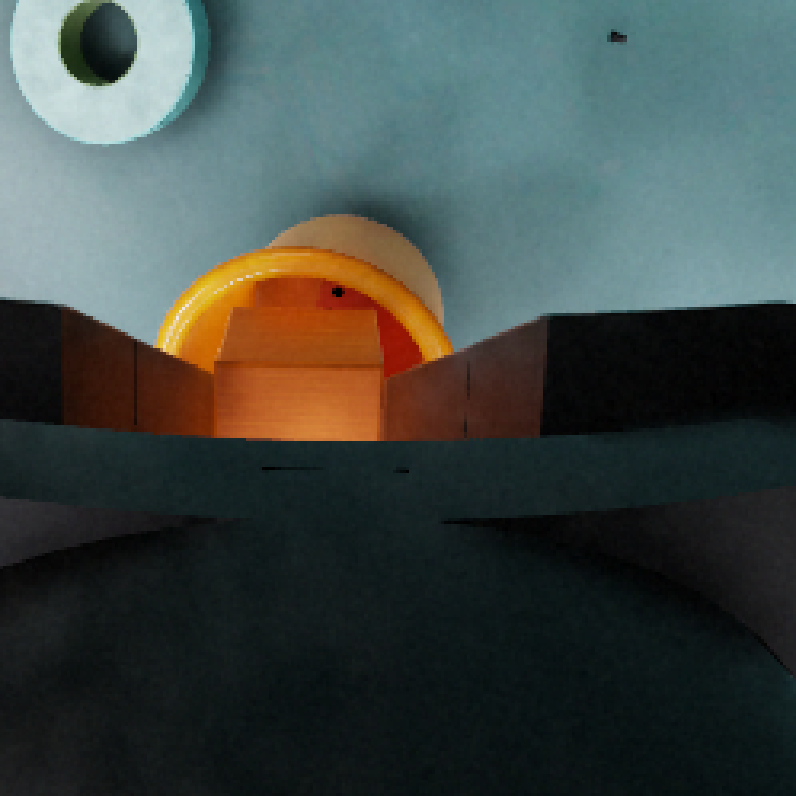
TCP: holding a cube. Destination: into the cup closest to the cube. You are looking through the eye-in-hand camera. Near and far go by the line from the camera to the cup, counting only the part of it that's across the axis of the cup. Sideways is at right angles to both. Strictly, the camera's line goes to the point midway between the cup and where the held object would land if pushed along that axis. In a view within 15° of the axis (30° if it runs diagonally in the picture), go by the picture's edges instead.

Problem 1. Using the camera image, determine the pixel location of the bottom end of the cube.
(302, 371)

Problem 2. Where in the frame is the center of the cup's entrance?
(299, 403)

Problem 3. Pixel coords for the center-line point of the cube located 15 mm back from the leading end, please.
(299, 408)

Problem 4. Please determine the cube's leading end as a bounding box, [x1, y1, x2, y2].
[230, 305, 375, 432]

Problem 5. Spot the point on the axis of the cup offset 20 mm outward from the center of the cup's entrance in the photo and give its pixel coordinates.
(276, 452)

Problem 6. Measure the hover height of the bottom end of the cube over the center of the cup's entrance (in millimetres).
2.4

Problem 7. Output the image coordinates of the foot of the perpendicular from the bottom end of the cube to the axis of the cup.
(297, 409)

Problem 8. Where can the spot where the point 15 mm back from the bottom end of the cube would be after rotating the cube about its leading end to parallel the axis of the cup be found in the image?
(284, 405)

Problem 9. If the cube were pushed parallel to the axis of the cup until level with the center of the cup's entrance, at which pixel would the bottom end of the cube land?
(304, 366)

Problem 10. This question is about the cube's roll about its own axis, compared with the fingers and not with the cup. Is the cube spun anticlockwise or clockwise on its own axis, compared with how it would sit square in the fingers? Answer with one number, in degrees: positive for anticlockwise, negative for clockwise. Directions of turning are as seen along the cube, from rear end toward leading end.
+1

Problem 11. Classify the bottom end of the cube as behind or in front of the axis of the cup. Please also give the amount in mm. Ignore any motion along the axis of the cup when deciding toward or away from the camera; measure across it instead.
7.4 mm in front

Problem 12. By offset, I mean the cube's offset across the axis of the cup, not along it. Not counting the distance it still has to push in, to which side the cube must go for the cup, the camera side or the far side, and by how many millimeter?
To the far side, 7.4 mm.

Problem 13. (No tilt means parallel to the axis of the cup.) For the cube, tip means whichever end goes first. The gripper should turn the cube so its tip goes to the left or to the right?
So the tip goes to the right.

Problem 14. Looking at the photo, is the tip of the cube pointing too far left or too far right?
It's pointing too far left.
